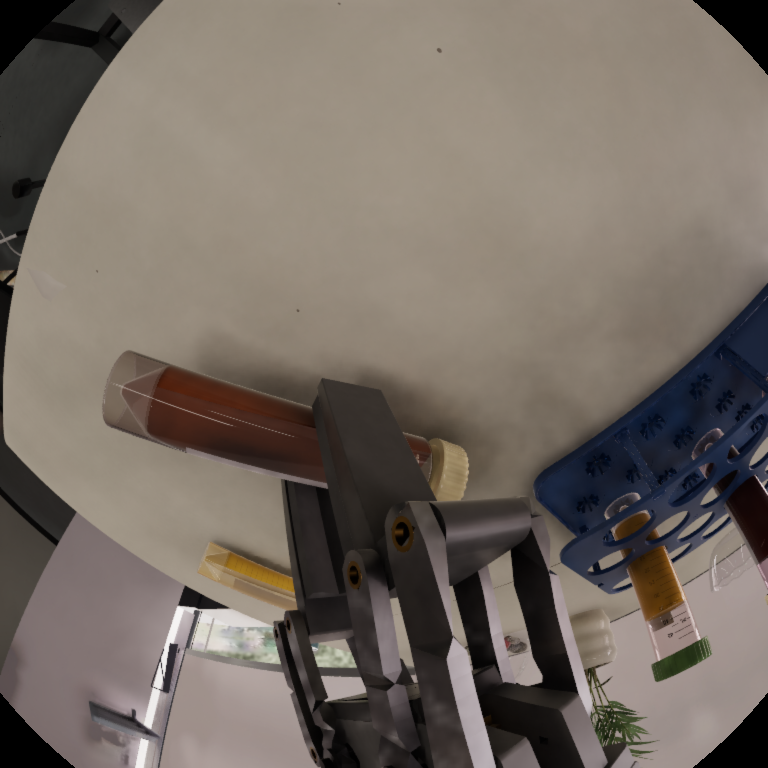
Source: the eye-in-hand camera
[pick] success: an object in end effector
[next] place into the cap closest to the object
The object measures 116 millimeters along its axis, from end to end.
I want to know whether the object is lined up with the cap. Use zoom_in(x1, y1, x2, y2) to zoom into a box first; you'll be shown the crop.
zoom_in(190, 270, 510, 590)
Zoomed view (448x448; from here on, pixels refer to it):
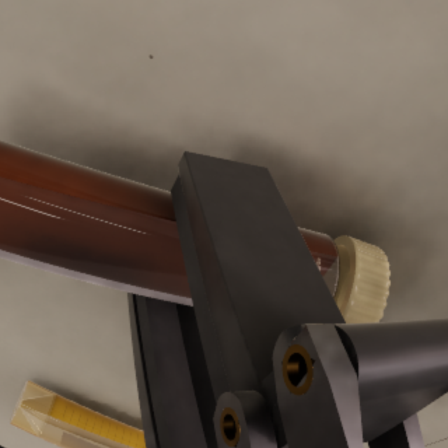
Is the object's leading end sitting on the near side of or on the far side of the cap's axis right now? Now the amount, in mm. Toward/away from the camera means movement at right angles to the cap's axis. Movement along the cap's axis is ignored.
0 mm
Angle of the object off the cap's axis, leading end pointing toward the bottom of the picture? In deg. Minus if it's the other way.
-5
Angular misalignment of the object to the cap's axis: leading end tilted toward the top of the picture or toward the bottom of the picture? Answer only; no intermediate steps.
up
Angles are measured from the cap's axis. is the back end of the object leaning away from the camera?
no
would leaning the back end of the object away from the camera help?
yes
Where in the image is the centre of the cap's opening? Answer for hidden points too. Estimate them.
x=326, y=290
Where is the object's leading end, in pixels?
x=313, y=279
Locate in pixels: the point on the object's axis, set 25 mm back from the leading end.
x=234, y=262
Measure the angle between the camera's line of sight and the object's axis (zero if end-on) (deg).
59 degrees
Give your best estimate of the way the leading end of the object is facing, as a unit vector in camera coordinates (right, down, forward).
[0.88, 0.29, 0.38]
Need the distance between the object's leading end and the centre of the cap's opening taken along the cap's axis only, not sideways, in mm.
5 mm
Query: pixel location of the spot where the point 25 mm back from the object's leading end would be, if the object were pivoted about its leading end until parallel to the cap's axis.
x=232, y=253
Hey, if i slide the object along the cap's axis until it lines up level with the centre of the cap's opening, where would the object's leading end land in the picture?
x=328, y=284
